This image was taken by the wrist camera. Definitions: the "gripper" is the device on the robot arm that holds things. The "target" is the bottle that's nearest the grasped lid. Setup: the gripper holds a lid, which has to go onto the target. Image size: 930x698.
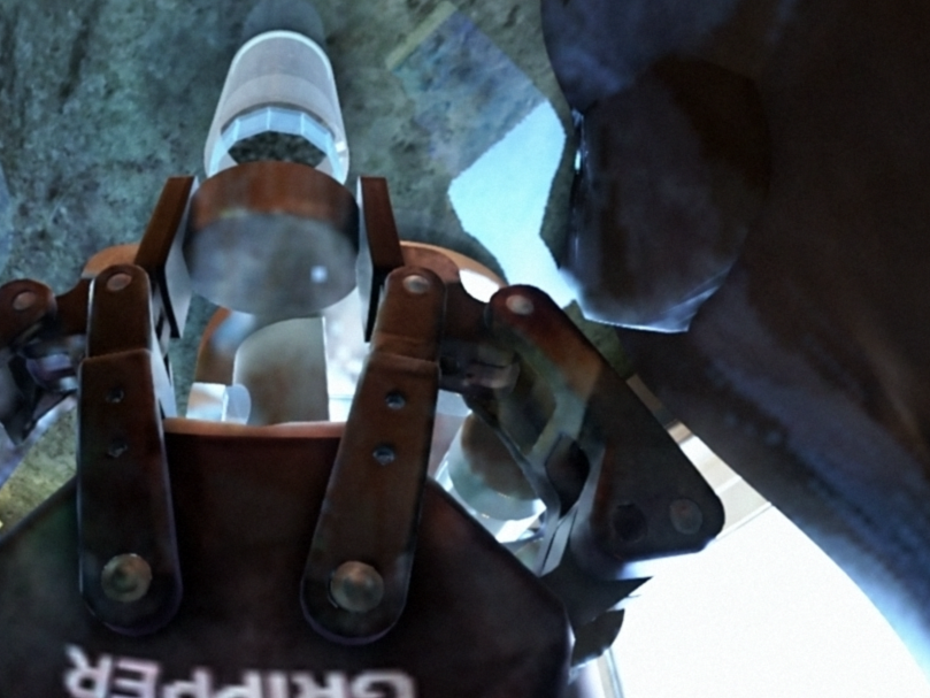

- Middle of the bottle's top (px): (275, 187)
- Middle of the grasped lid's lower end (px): (273, 220)
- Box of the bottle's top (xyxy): [207, 125, 342, 242]
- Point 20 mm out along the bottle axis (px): (272, 230)
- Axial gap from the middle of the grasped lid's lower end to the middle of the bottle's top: 1.53 cm
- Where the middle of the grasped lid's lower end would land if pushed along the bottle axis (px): (275, 189)
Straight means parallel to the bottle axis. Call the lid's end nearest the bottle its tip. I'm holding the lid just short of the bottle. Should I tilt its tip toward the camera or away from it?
Away from the camera.
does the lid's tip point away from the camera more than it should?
no
